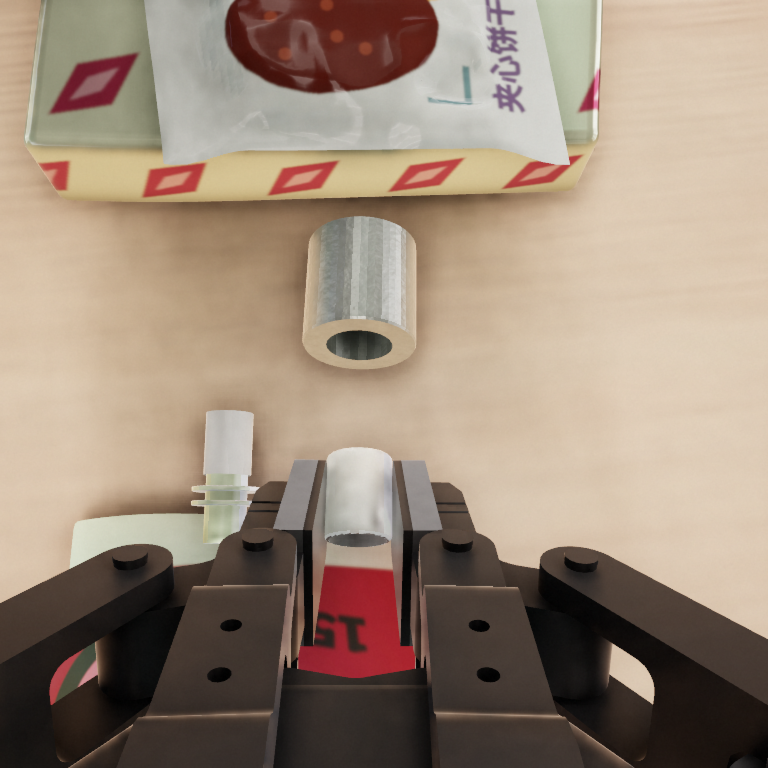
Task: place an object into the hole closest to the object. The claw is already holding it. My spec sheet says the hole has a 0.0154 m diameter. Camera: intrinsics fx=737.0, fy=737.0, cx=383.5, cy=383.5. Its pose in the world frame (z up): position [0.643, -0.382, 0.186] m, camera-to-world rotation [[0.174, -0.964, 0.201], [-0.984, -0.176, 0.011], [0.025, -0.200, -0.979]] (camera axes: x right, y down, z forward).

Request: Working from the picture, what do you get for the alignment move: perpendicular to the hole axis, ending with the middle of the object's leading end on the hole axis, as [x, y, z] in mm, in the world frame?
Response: [0.3, 0.9, 1.9]
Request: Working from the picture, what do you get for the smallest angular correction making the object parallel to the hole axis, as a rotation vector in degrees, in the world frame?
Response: [0, -1, -1]
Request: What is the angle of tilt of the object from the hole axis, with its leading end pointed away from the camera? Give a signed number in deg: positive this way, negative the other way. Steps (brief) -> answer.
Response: If it were straight, the object would be seen about 72° from end-on
It's seen about 71° from end-on
Its back end leans 72 - 71 = 1° nearer to the camera, so its leading end points further from the camera
Answer: 1
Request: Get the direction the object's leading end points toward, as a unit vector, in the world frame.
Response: [0.96, 0.16, -0.23]
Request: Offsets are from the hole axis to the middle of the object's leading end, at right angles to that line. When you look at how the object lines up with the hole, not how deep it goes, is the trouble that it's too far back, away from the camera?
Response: Yes
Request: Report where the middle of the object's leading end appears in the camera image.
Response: (359, 457)
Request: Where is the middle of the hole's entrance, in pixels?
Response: (359, 345)
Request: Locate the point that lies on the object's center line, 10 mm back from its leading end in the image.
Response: (358, 500)
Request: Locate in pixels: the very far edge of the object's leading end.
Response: (359, 467)
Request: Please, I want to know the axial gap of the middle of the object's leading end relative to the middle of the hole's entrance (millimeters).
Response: 26.6
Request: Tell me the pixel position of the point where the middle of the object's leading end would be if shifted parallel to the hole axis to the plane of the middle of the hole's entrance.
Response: (362, 349)
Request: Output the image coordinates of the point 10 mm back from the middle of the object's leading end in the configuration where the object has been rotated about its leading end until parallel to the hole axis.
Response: (358, 501)
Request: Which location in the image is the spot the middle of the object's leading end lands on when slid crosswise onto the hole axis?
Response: (355, 454)
